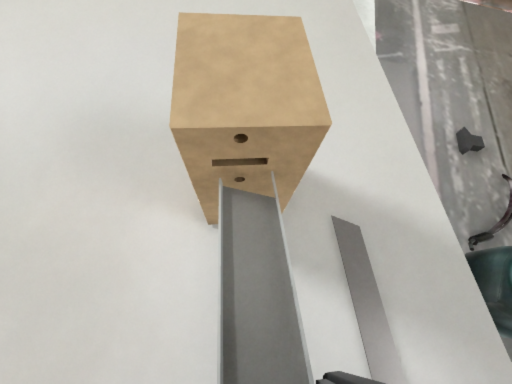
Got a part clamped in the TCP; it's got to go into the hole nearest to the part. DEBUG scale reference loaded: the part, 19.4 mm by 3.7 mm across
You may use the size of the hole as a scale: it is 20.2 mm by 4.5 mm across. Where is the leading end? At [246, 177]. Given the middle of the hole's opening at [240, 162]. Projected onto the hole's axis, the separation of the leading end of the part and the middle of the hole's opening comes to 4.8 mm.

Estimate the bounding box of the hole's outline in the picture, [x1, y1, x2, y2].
[210, 157, 268, 166]
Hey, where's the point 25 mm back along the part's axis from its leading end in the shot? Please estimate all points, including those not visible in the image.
[252, 241]
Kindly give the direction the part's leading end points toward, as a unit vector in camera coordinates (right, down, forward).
[-0.09, -0.78, 0.62]
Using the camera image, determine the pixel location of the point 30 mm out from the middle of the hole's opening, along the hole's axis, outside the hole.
[246, 246]
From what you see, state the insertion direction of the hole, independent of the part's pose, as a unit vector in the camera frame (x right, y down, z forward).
[-0.09, -0.91, 0.41]
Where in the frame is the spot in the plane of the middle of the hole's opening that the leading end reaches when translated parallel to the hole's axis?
[245, 166]
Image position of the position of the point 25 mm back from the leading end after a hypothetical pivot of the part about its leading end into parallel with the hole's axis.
[252, 247]
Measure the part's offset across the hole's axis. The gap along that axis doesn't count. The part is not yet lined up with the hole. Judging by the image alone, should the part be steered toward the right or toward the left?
Toward the left
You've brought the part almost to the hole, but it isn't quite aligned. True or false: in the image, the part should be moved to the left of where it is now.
True
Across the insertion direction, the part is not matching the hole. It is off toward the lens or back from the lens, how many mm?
Back from the lens, 3.2 mm.
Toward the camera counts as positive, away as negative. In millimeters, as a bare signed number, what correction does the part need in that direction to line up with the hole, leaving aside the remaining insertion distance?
3.2
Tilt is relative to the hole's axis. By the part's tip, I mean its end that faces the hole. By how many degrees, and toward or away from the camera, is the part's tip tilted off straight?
13.7 degrees, away from the camera.
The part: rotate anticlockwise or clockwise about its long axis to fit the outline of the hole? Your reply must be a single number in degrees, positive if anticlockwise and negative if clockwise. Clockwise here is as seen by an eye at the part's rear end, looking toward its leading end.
-8.3
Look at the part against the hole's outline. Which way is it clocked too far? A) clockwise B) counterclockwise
B
